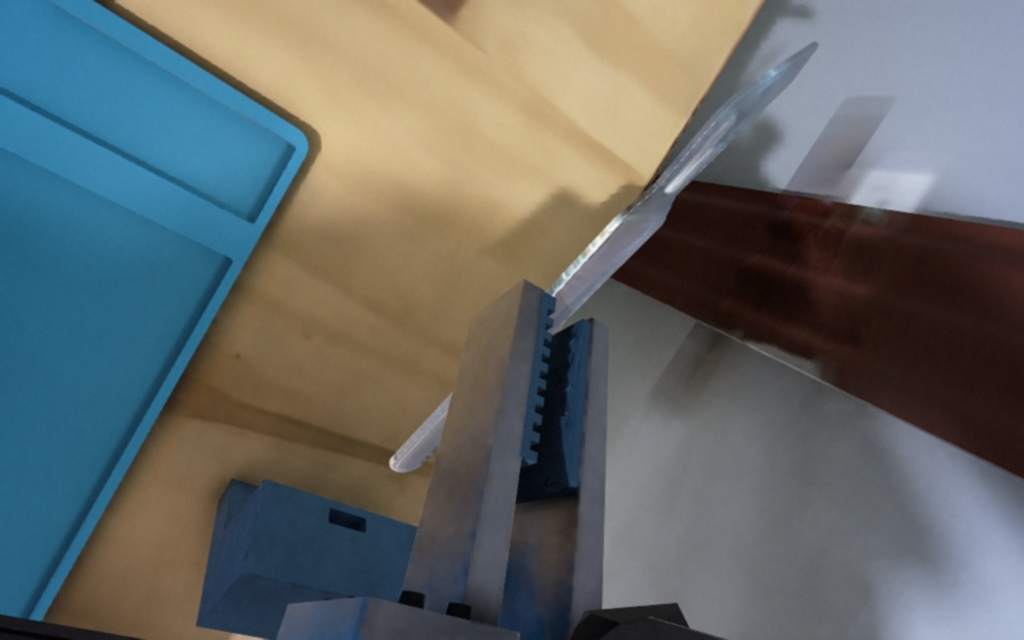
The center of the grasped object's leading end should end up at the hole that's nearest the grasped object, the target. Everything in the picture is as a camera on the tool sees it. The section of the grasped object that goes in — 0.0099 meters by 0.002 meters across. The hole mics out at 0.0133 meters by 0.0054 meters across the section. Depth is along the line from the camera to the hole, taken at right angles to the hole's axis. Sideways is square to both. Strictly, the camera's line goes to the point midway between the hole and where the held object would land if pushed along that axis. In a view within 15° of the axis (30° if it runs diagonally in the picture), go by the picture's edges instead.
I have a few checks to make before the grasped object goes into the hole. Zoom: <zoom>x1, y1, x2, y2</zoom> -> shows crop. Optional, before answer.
<zoom>260, 380, 450, 570</zoom>
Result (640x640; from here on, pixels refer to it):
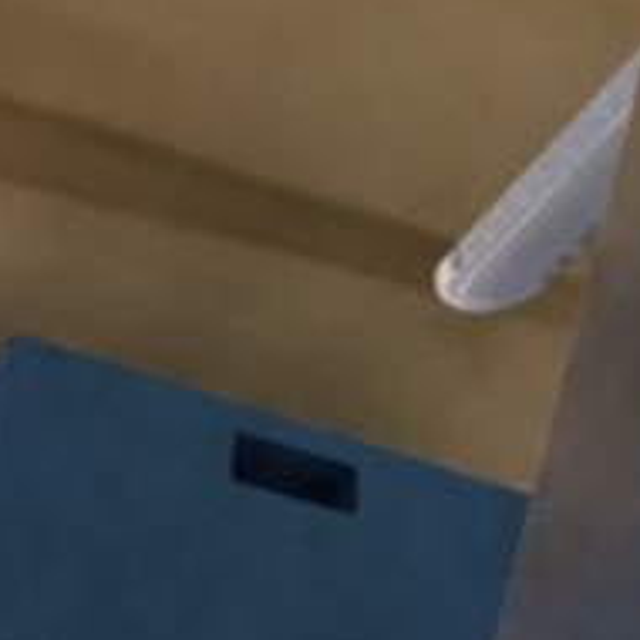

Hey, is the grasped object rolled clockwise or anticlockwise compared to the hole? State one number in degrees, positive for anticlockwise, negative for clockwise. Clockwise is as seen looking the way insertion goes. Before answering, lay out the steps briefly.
Across its leading end, its midline runs from x=430, y=296 to x=494, y=308
Matched to the hole, that would run from x=430, y=291 to x=495, y=312
So it's rolled about 8° anticlockwise
=> 8

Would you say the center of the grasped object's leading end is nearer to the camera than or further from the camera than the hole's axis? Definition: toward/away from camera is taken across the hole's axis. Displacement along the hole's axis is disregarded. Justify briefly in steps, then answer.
Leading end at x=462, y=302, hole at x=296, y=473
Gap along the axis ≈ 26.5 mm
Pushed straight in, it lands at x=316, y=458
Its miss has a component of 25.0 px further from the camera
Scale that way ≈ 8.25 px/mm
Offset = 25.0 / 8.25 = 3.0 mm
=> Further

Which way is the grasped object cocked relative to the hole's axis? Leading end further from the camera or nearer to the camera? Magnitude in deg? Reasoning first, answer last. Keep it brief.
If it were straight, the grasped object would be seen about 49° from end-on
It's seen about 43° from end-on
Its back end leans 49 - 43 = 6° nearer to the camera, so its leading end points further from the camera
=> Further, 6°

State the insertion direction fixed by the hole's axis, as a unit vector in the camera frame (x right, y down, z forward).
[-0.62, 0.68, 0.39]

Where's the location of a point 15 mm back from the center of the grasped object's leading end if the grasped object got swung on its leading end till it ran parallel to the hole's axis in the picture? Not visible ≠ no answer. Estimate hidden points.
x=553, y=205
